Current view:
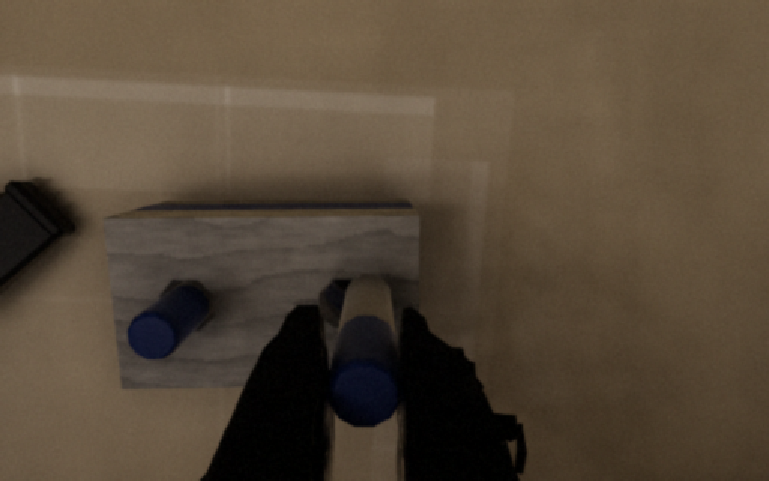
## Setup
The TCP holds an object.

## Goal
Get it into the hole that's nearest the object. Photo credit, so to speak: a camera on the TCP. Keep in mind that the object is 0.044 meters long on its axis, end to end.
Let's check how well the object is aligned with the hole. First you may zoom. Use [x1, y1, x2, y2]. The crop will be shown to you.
[290, 220, 450, 380]
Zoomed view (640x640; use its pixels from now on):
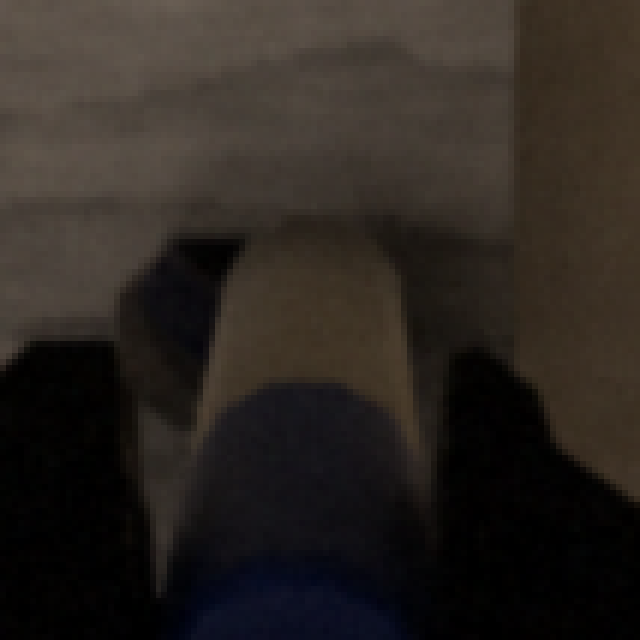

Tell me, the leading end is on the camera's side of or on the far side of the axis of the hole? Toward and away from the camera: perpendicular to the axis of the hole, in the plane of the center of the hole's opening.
Camera's side

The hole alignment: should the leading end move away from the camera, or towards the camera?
Away

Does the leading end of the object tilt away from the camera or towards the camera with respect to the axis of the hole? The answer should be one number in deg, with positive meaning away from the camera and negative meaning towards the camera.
1

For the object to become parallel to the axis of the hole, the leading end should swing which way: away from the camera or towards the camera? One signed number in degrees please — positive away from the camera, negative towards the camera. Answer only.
-1

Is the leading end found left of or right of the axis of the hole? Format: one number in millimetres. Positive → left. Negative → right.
-4

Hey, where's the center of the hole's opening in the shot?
[223, 334]

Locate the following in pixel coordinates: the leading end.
[312, 298]

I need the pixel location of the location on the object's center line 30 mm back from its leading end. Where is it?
[303, 522]

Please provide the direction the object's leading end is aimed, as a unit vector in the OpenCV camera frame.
[-0.02, -0.16, 0.99]

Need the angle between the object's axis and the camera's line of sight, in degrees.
16°

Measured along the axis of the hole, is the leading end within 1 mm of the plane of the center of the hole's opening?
Yes

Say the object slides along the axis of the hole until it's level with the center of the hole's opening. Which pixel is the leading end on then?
[312, 297]

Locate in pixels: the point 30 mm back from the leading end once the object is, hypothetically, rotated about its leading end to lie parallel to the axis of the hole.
[310, 541]
